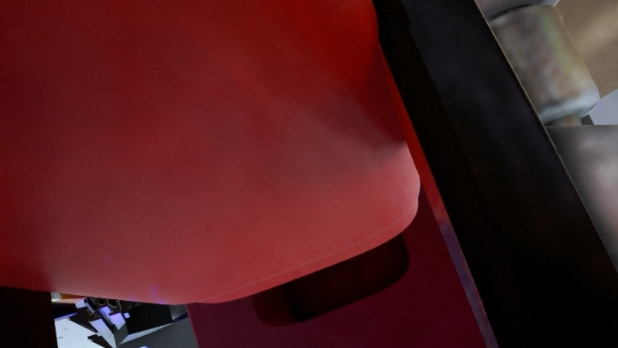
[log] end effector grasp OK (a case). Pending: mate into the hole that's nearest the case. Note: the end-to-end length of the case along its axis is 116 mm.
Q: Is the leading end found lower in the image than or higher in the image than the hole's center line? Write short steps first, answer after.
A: Leading end at (289, 216), hole at (324, 267)
Gap along the axis ≈ 65.0 mm
Pushed straight in, it lands at (377, 246)
Its miss has a component of 20.0 px up in the image
Scale that way ≈ 4.04 px/mm
Offset = 20.0 / 4.04 = 5.0 mm
Final answer: Higher

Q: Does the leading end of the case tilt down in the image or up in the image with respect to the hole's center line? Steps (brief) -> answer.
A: Leading end at (289, 216)
50 mm back along its center line: (168, 125)
If it were straight, that would be at (101, 152)
The difference has a component of 23.9 px up in the image
At about 10.97 px/mm, that's 23.9 / 10.97 = 2.2 mm
Its tail end leans asin(2.2 / 50) = 3° that way, so its leading end points down in the image
Final answer: Down

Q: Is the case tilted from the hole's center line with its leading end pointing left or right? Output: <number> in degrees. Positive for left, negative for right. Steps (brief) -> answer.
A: Leading end at (289, 216)
50 mm back along its center line: (168, 125)
If it were straight, that would be at (101, 152)
The difference has a component of 62.8 px right
At about 9.92 px/mm, that's 62.8 / 9.92 = 6.3 mm
Its tail end leans asin(6.3 / 50) = 7° that way, so its leading end points left
Final answer: 7

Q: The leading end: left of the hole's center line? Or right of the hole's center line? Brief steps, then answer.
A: Leading end at (289, 216), hole at (324, 267)
Gap along the axis ≈ 65.0 mm
Pushed straight in, it lands at (377, 246)
Its miss has a component of 52.7 px right
Scale that way ≈ 3.88 px/mm
Offset = 52.7 / 3.88 = 13.6 mm
Final answer: Right

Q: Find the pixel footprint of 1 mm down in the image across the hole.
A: 4.0

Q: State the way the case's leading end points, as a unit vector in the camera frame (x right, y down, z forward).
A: [0.16, 0.23, 0.96]
